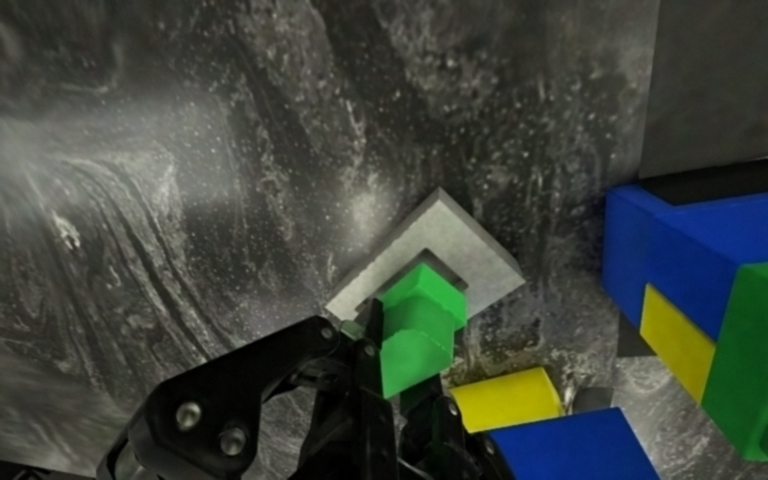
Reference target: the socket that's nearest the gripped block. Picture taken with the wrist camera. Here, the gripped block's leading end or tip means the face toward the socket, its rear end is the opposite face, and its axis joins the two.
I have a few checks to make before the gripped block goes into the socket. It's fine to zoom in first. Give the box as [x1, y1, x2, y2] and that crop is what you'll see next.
[300, 220, 510, 430]
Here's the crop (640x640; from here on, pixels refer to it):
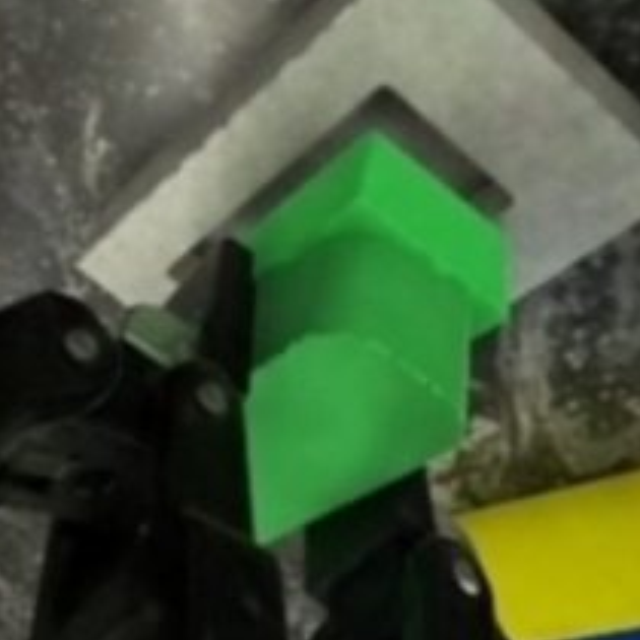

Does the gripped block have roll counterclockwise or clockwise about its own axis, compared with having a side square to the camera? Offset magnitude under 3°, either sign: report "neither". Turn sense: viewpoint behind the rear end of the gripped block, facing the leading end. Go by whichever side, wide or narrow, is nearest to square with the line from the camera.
Clockwise

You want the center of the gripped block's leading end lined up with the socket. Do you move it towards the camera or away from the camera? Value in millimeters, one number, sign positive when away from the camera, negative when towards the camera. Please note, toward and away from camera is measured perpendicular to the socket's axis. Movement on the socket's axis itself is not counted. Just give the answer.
+2.2

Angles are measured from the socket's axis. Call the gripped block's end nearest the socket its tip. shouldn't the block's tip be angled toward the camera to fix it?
no

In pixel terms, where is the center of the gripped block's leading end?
(322, 271)

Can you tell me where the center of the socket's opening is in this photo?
(328, 239)

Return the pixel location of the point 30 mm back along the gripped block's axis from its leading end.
(289, 406)

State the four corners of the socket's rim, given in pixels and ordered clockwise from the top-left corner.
(162, 272), (384, 81), (518, 201), (282, 367)

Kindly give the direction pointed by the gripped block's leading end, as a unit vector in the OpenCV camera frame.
[0.24, -0.51, 0.83]

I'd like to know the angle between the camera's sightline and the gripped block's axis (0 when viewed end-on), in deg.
46°

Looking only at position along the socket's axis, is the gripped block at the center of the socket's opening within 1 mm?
No

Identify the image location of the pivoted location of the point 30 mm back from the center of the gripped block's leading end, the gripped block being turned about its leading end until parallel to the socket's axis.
(300, 396)

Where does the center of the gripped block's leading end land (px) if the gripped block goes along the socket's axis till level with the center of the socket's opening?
(329, 230)

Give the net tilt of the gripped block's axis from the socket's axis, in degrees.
6°
